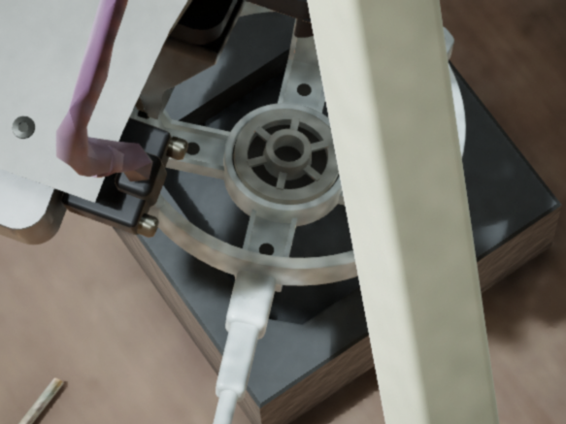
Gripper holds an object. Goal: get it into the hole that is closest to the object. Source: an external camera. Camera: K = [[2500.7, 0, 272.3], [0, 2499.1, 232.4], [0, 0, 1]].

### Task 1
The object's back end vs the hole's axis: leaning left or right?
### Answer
Right
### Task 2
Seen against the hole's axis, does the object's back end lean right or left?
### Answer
Right
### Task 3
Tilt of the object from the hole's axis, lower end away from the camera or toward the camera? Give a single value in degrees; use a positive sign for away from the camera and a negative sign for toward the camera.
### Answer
-10
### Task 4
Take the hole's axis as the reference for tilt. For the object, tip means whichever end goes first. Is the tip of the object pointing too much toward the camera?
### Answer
Yes
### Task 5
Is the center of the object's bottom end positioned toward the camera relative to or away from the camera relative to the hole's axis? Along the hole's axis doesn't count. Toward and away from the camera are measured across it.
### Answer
Toward
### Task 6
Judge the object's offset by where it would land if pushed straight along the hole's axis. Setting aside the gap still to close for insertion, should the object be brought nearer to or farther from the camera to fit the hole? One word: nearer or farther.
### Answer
farther
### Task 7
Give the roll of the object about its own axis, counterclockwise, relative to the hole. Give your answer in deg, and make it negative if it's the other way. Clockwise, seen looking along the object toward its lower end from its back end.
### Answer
-1
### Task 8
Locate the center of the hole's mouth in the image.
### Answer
[308, 176]
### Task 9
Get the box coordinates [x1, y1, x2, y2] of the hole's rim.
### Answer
[136, 16, 482, 342]
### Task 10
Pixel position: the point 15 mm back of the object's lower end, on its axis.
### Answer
[289, 143]
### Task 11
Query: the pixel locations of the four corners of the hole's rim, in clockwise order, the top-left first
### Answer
[136, 147], [338, 16], [482, 204], [276, 342]
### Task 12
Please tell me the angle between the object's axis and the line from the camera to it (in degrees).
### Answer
31
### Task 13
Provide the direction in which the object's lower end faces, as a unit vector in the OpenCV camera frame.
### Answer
[-0.07, 0.48, 0.87]
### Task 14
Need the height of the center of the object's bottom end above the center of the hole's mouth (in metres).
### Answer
0.0246
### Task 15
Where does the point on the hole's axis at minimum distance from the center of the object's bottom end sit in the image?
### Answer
[306, 144]
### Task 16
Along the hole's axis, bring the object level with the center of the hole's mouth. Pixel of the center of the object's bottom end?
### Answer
[287, 203]
